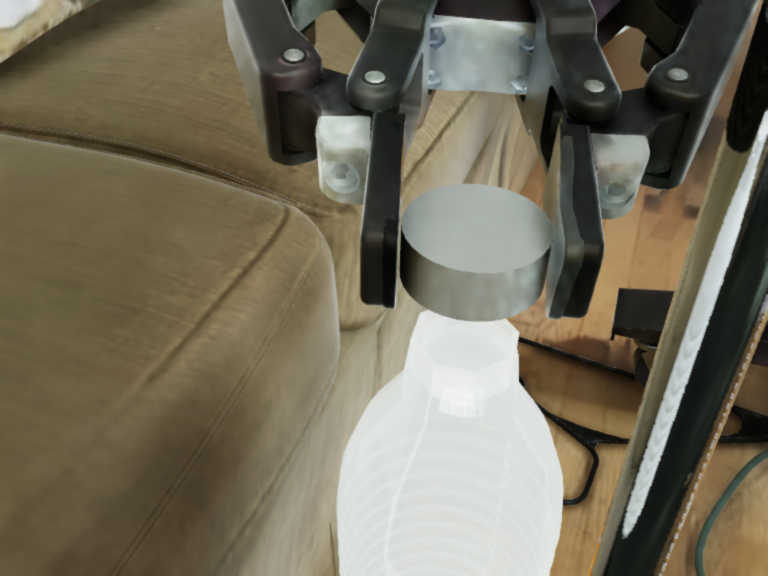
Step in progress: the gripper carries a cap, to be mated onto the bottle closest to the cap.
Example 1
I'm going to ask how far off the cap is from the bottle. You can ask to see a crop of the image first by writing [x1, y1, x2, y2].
[340, 200, 620, 480]
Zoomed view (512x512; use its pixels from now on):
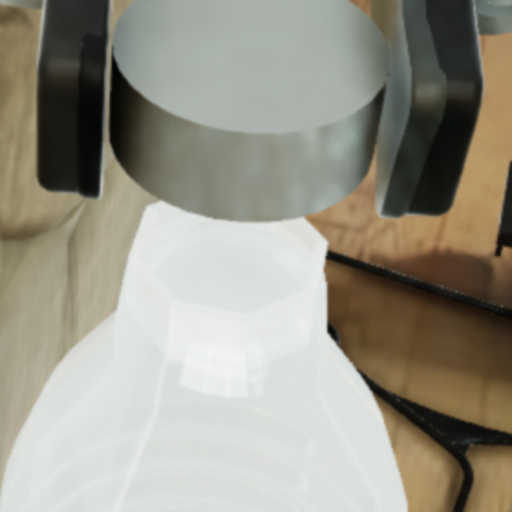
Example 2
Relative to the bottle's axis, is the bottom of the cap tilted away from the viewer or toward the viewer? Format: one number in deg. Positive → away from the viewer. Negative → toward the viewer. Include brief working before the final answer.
If it were straight, the cap would be seen about 50° from end-on
It's seen about 51° from end-on
Its upper end leans 51 - 50 = 1° away from the viewer, so its bottom points toward the viewer
=> -1
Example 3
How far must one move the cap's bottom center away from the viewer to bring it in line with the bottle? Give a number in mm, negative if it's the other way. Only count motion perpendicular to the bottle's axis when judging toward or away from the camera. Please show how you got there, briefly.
Bottom at [240, 133], bottle at [228, 249]
Gap along the axis ≈ 21.0 mm
Pushed straight on, it lands at [227, 266]
Its miss has a component of 17.4 px toward the viewer
Scale that way ≈ 5.76 px/mm
Offset = 17.4 / 5.76 = 3.0 mm
=> 3.0
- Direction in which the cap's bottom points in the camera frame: [-0.02, 0.76, 0.64]
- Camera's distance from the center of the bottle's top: 18.9 cm
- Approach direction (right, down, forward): [-0.01, 0.75, 0.66]
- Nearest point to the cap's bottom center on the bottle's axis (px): [242, 116]
